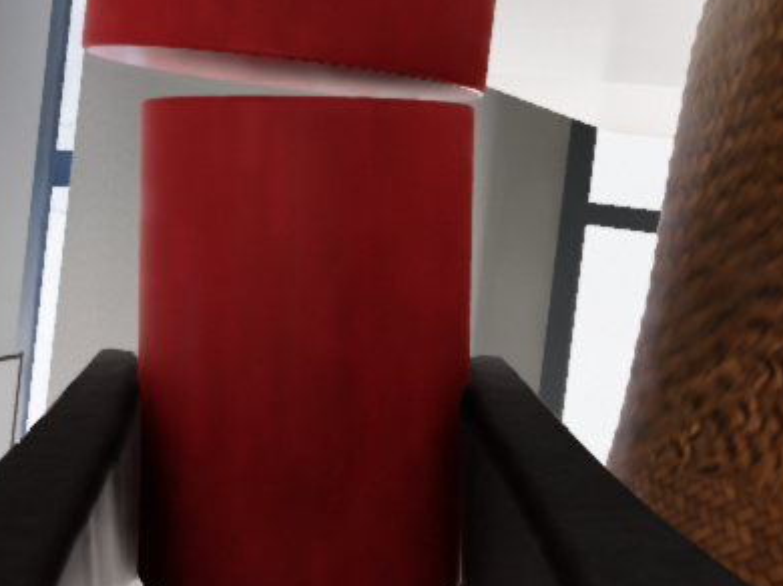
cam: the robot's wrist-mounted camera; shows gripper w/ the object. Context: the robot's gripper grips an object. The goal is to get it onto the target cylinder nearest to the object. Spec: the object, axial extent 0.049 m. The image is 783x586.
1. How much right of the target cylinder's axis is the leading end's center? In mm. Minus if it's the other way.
3
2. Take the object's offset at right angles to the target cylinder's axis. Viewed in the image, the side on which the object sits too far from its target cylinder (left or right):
Right
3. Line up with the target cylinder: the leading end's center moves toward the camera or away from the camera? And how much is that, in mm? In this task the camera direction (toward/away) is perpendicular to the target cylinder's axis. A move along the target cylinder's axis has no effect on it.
Unclear from this view: probably between 0 mm and 13 mm away. A closer look or another angle would help.
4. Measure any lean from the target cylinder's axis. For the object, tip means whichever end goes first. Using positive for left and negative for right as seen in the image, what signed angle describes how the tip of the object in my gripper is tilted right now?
5.8°
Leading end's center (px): (307, 103)
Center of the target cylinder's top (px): (284, 76)
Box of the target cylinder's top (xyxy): [79, 44, 484, 101]
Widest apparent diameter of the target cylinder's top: 408 px
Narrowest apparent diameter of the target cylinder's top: 30 px
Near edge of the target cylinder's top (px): (283, 57)
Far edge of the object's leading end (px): (305, 108)
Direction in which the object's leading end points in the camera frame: [0.02, -1.00, -0.03]
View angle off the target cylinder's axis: 85.9°
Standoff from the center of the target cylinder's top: 3 mm
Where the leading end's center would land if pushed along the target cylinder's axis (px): (311, 74)
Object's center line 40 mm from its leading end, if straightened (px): (264, 476)
